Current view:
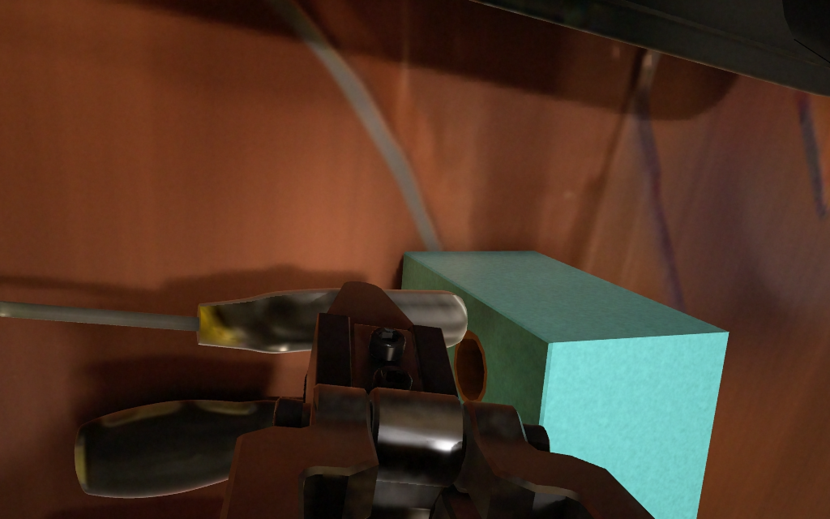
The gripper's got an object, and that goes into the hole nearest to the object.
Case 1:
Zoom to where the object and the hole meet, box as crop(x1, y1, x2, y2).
crop(240, 130, 590, 480)
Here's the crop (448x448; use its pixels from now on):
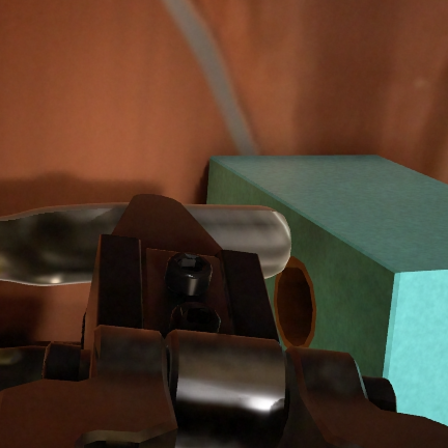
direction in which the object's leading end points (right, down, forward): [0.92, 0.04, 0.39]
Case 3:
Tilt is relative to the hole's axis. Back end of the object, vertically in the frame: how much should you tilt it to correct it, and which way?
3°, down
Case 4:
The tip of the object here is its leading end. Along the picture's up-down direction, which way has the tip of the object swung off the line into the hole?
Downward
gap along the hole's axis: 0.0071 m
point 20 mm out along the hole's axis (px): (192, 312)
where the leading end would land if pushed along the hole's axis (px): (317, 241)
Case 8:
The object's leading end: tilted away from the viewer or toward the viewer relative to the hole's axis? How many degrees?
away, 2°
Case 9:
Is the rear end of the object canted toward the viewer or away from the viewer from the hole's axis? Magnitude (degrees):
toward, 2°
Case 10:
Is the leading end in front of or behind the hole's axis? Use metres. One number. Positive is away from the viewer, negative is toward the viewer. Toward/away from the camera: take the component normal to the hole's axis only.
-0.0114
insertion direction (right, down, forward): [0.93, -0.01, 0.37]
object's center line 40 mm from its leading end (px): (50, 240)
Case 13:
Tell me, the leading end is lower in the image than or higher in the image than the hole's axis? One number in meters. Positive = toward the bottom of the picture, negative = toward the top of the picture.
-0.0112
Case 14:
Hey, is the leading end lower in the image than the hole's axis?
no
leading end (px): (281, 242)
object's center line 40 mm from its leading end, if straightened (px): (49, 253)
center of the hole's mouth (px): (293, 305)
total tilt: 3°
